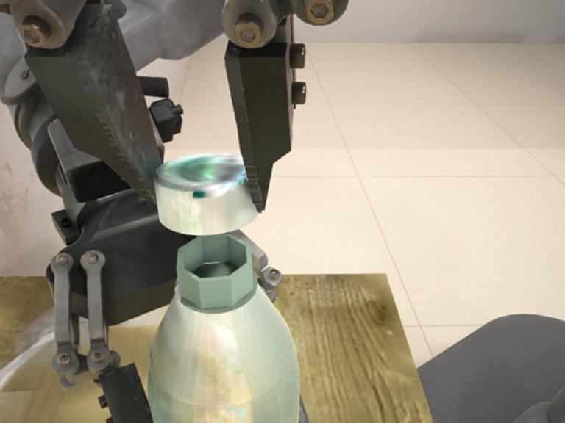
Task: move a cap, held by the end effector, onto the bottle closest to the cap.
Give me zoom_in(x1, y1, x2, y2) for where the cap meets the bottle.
zoom_in(120, 160, 310, 350)
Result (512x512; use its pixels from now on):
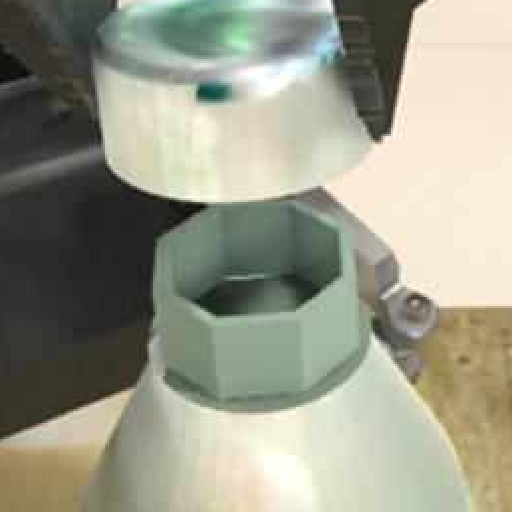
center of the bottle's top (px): [254, 257]
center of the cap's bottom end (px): [242, 143]
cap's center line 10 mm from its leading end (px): [236, 60]
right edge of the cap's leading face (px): [377, 132]
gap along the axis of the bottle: 16 mm
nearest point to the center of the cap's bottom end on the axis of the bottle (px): [245, 146]
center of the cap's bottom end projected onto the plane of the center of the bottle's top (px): [251, 254]
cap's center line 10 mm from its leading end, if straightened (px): [236, 66]

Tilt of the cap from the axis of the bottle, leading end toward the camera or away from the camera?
toward

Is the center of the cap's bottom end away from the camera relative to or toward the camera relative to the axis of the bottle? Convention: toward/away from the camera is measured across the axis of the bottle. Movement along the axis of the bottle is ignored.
away
